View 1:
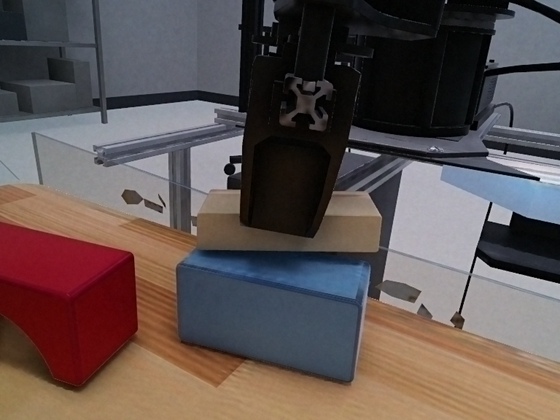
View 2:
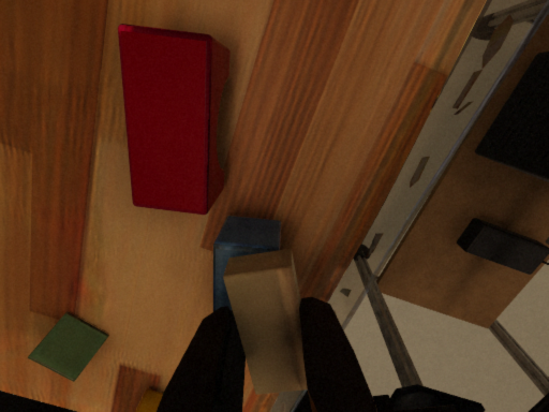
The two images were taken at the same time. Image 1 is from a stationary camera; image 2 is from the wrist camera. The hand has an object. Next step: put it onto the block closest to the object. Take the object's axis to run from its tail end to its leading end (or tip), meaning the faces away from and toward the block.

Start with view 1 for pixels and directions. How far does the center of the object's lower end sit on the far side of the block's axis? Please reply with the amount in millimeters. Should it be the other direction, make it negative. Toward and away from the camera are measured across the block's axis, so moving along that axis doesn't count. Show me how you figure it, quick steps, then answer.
View 1: leading end at (287, 235), block at (276, 262)
View 2: leading end at (273, 313), block at (242, 305)
Let g be the gap along the axis, d the offset away from view 1's camera, and s the offset to the right in view 1
s ≈ 2.9 mm
In view 1 it looks 9.5 mm out along the axis: 0.88 g + 0.47 d - 0.01 s = 9.5
In view 2 it looks 13.6 mm across the axis (right is positive): 0.93 d + 0.36 s = 13.6
Solving: g = 3.6 mm, d = 13.5 mm
So: 13.5

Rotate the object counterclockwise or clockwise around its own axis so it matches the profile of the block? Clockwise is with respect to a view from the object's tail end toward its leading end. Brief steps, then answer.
Across its leading end, its midline runs from (203, 234) to (371, 237)
Matched to the block, that would run from (210, 226) to (372, 246)
So it's rolled about 16° counterclockwise
So: clockwise

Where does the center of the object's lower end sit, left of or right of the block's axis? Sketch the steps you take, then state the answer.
Leading end at (287, 235), block at (276, 262)
Gap along the axis ≈ 3.5 mm
Pushed straight on, it lands at (286, 244)
Its miss has a component of 8.4 px right
Scale that way ≈ 2.9 px/mm
Offset = 8.4 / 2.9 = 2.9 mm
So: right

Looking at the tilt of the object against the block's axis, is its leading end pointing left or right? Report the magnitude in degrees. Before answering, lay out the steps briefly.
Leading end at (287, 235)
10 mm back along its center line: (287, 209)
If it were straight, that would be at (289, 209)
The difference has a component of 1.7 px left
At about 2.88 px/mm, that's 1.7 / 2.88 = 0.6 mm
Its tail end leans asin(0.6 / 10) = 3° that way, so its leading end points right
So: right, 3°
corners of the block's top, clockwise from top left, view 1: (174, 263), (211, 230), (371, 260), (362, 303)
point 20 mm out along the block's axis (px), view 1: (280, 205)
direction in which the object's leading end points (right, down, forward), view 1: [-0.01, 0.94, 0.35]
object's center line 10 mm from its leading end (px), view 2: (272, 330)
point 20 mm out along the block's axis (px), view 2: (234, 342)
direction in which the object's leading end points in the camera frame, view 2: [0.04, -0.32, 0.95]
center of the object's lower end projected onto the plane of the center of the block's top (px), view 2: (274, 307)

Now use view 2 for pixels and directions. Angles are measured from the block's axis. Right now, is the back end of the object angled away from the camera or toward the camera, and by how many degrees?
Toward the camera, 4 degrees

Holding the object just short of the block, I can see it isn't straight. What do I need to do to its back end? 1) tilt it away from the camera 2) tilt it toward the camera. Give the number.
1
